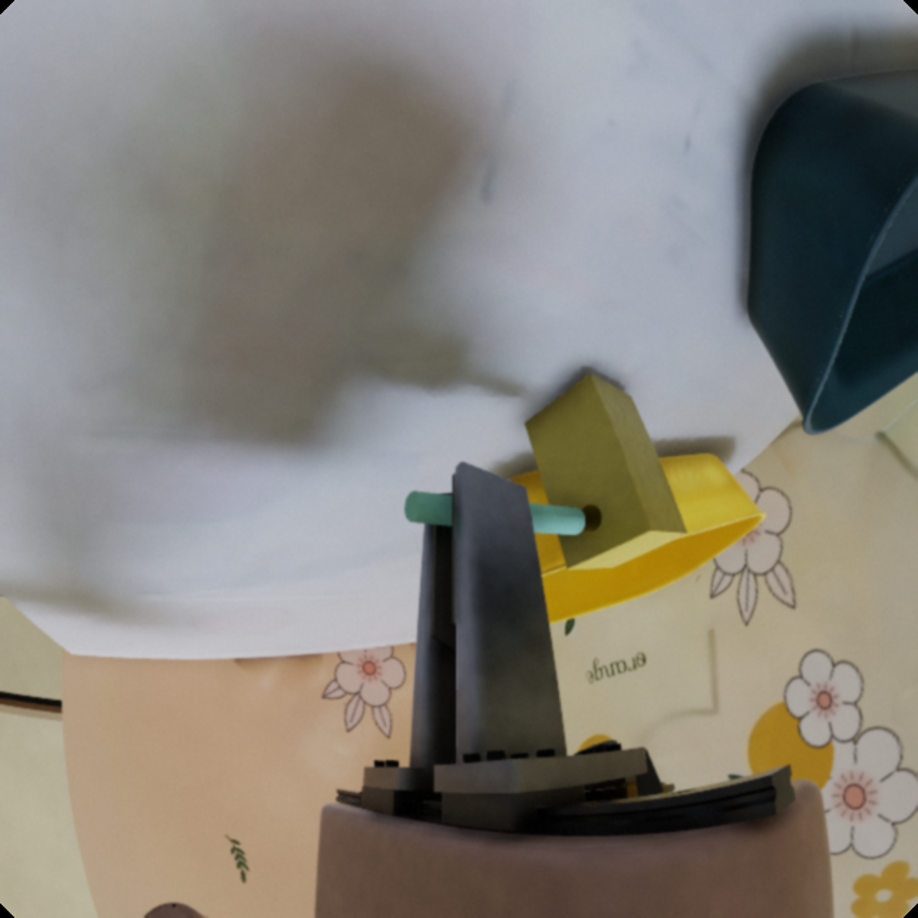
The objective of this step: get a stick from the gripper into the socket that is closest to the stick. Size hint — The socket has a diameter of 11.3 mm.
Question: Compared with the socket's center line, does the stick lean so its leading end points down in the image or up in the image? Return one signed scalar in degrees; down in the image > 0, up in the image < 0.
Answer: -1
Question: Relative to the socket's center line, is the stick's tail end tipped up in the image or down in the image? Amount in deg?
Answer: 1 degree down
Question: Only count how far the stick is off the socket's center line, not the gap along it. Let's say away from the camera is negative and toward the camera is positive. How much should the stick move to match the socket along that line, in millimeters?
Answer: +2 mm
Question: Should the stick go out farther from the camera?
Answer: No
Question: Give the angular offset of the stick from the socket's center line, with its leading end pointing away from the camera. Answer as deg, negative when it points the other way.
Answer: -4
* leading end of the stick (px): [575, 521]
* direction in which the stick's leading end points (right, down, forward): [0.82, 0.15, 0.56]
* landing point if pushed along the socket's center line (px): [585, 522]
